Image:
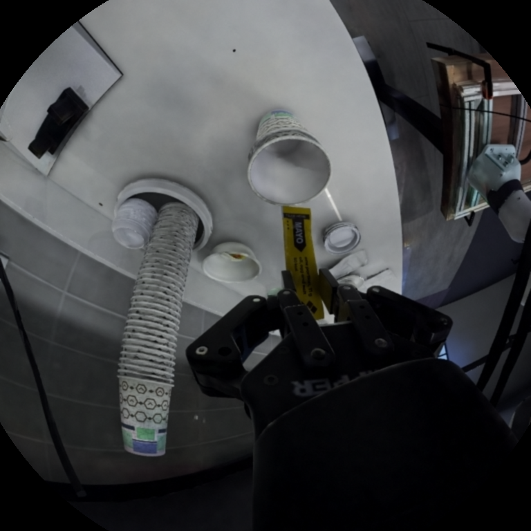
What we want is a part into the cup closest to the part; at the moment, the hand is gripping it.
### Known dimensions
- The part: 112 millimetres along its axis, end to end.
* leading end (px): [295, 206]
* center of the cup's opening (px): [290, 175]
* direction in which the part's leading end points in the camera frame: [-0.03, -0.92, 0.39]
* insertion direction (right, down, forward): [-0.04, -0.85, 0.52]
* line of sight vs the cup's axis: 35°
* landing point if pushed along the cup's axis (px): [291, 187]
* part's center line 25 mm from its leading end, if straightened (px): [299, 225]
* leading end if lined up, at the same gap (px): [294, 193]

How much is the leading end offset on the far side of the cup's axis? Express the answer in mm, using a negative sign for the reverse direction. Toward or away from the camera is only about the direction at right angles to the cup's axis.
17

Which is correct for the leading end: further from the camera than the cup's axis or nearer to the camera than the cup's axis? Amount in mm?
17 mm further

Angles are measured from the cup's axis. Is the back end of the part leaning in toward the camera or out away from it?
away

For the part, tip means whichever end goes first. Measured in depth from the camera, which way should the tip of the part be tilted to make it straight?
Away from the camera

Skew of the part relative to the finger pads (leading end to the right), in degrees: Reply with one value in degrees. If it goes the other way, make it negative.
1

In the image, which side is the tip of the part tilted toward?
Right

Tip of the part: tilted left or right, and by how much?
Right by 3°
